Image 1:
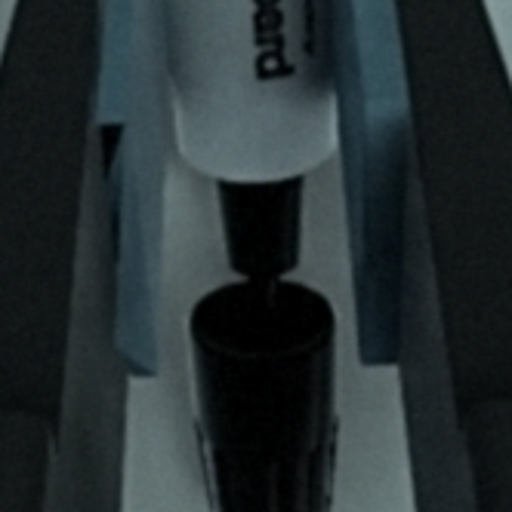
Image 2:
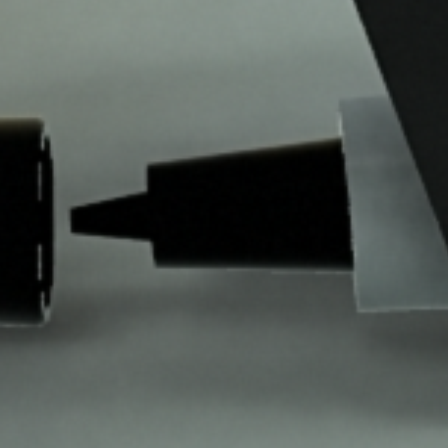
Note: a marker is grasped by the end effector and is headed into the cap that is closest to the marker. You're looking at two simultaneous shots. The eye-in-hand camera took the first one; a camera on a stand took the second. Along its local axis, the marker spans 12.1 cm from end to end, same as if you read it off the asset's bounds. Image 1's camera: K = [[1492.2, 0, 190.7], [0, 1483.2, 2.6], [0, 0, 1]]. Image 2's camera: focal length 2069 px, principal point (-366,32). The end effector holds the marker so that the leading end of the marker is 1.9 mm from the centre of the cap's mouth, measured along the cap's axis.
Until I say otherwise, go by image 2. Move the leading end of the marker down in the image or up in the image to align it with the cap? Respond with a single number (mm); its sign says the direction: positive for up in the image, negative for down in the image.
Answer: 0

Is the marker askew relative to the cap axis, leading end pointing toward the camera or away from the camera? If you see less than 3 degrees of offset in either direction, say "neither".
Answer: neither

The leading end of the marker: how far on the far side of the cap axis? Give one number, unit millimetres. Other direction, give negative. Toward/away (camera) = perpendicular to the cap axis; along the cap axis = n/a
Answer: -1

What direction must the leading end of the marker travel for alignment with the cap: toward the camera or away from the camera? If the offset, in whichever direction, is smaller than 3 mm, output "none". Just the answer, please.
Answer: none

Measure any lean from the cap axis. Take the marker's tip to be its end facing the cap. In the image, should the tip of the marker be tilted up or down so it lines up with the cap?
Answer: up
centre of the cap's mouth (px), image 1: (262,316)
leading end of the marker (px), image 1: (265,302)
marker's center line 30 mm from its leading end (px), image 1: (252,50)
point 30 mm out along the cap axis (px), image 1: (250,55)
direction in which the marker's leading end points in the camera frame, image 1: [0.06, 0.90, 0.43]
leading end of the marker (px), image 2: (71,221)
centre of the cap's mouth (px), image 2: (46,221)
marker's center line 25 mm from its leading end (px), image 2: (420,199)
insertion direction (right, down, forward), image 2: [-0.96, 0.01, 0.27]
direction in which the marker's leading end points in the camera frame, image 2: [-0.95, 0.09, 0.30]
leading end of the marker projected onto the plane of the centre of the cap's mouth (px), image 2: (46,220)
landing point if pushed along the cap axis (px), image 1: (266,318)

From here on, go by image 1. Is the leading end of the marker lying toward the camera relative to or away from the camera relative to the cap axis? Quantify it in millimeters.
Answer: 0 mm
